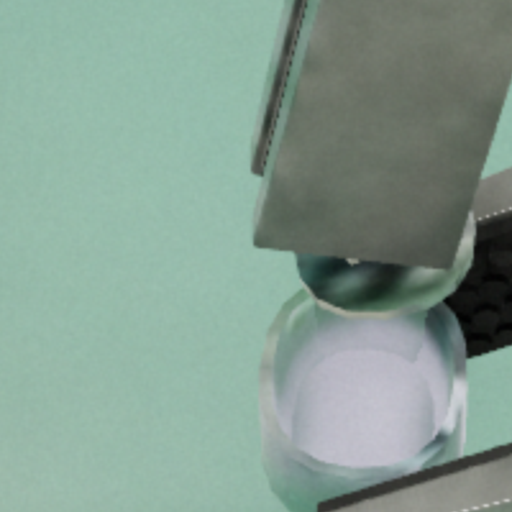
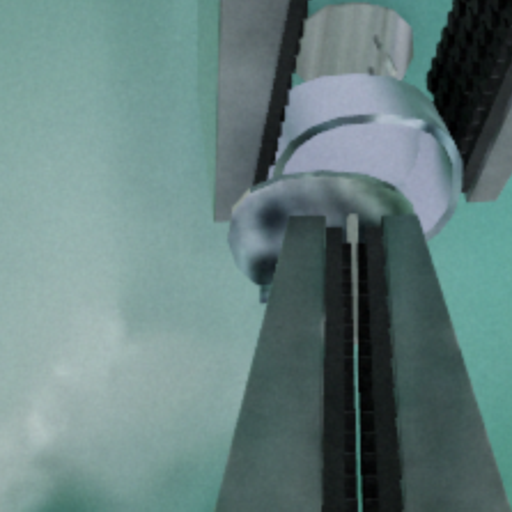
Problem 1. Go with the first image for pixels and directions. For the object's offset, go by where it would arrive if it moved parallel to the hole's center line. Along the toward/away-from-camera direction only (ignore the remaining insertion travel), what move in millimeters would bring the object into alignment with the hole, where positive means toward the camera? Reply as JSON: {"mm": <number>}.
{"mm": 8.7}

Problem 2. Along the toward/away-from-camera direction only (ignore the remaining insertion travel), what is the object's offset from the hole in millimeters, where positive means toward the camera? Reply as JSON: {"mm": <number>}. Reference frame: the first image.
{"mm": -8.7}

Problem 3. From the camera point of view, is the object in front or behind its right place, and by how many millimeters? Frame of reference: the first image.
Behind, 8.7 mm

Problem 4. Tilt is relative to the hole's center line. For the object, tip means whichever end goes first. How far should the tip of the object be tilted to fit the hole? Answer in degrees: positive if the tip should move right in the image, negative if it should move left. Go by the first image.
-8°

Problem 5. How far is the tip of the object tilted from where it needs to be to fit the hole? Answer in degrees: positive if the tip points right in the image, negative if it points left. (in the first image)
+8°

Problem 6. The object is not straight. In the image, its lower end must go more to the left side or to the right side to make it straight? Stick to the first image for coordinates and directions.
left

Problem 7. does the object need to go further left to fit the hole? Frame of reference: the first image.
yes

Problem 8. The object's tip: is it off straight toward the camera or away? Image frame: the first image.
Toward, by 11°.

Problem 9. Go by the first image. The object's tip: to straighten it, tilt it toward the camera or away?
Away, by 11°.
